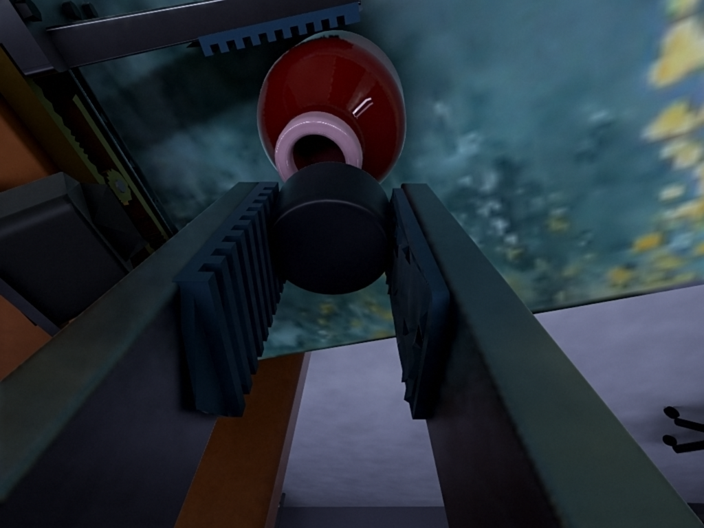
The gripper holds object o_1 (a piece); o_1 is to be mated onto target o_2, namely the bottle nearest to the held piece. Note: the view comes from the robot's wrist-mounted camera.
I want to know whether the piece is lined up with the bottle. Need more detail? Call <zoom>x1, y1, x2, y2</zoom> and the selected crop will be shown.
<zoom>230, 60, 490, 320</zoom>
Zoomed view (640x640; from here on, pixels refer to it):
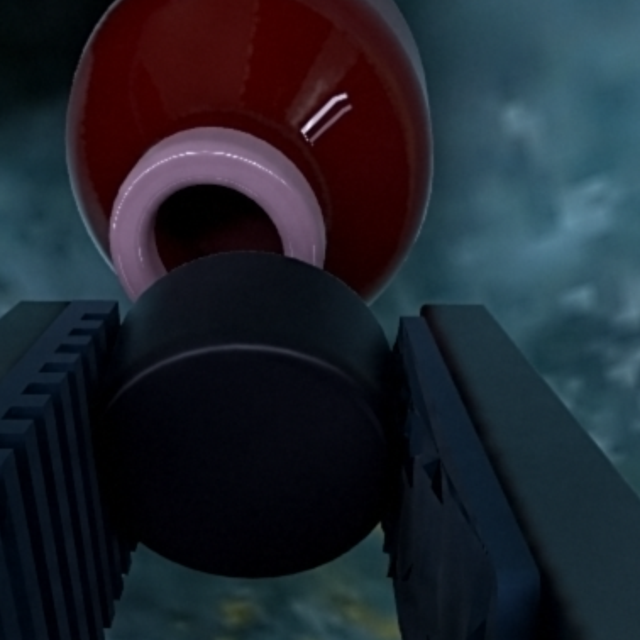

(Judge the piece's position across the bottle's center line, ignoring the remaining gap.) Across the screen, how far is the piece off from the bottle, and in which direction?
7 mm to the right

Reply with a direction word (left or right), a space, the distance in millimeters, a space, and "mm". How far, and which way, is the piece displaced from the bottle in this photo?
right 7 mm

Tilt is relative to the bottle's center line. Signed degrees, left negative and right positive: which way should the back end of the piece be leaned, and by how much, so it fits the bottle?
-4.7°

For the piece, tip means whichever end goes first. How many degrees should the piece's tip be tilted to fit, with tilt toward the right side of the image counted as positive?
4.7°

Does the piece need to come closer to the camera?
Yes.

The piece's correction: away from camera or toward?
Toward the camera.

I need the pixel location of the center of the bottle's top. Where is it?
x=212, y=259

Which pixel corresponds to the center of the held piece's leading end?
x=253, y=382

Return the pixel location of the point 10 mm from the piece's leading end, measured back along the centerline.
x=247, y=448

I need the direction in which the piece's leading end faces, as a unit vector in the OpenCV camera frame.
[0.01, -0.67, 0.75]

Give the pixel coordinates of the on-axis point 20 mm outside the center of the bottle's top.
x=171, y=362

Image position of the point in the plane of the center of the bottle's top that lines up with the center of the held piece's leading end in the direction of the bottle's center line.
x=269, y=317

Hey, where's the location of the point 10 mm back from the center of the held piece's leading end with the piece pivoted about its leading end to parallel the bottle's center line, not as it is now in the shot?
x=238, y=446

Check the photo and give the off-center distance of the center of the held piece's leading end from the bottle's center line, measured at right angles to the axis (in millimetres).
8 mm
